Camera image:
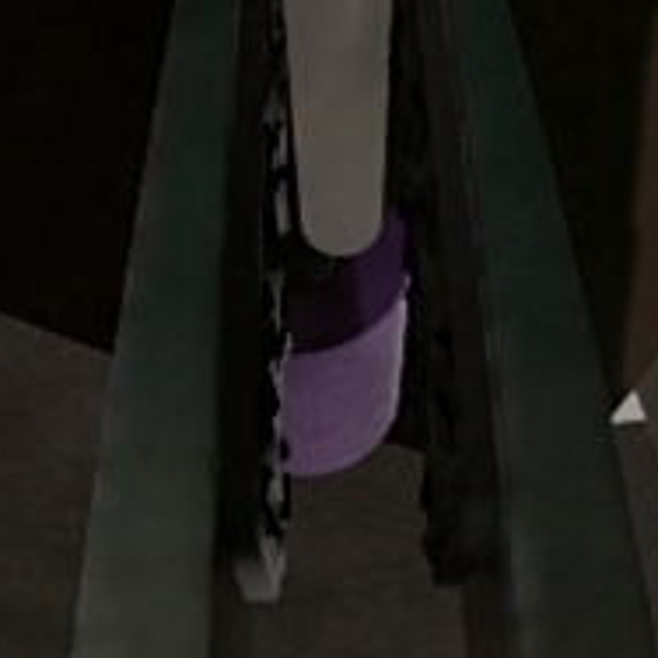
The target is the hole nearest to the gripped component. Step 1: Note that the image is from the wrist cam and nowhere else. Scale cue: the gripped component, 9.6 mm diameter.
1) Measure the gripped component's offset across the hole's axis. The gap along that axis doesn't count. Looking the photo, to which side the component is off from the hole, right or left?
Right

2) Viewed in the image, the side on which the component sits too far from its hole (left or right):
Right

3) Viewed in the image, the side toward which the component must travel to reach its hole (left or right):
Left

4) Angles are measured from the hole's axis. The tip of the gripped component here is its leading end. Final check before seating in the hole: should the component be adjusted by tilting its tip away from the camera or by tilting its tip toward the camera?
It should be adjusted by tilting its tip 5.6° toward the camera.

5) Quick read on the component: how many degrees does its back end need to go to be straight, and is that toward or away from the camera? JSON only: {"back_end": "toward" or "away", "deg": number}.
{"back_end": "away", "deg": 5.6}

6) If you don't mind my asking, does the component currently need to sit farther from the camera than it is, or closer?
closer

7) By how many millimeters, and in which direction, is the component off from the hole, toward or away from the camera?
2.5 mm away from the camera
